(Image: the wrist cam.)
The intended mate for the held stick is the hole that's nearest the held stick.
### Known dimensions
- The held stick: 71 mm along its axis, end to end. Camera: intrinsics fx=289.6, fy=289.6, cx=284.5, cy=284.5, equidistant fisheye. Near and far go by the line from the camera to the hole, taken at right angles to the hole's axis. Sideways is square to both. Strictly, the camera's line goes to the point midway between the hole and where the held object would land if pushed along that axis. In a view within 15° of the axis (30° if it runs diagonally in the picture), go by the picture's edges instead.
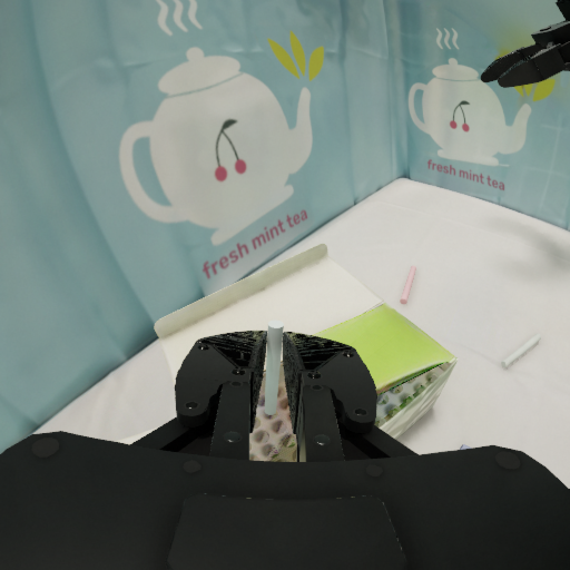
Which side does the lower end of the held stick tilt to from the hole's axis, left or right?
left
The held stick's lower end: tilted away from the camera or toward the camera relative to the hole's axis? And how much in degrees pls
10° toward
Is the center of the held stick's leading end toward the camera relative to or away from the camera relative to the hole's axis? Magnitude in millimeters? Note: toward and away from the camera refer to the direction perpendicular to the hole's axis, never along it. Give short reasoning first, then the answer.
Lower end at (270, 411), hole at (271, 413)
Gap along the axis ≈ 4.5 mm
Pushed straight in, it lands at (271, 414)
Its miss has a component of 0.1 px toward the camera
Scale that way ≈ 1.25 px/mm
Offset = 0.1 / 1.25 = 0.1 mm
So: 0.1 mm toward
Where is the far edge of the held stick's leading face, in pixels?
(268, 407)
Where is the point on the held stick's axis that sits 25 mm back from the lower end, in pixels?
(271, 385)
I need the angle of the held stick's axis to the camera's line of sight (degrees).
42
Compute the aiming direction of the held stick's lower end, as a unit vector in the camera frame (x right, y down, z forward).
[-0.07, 0.92, 0.39]
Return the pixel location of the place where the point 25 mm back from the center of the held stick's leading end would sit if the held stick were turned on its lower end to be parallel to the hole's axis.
(262, 394)
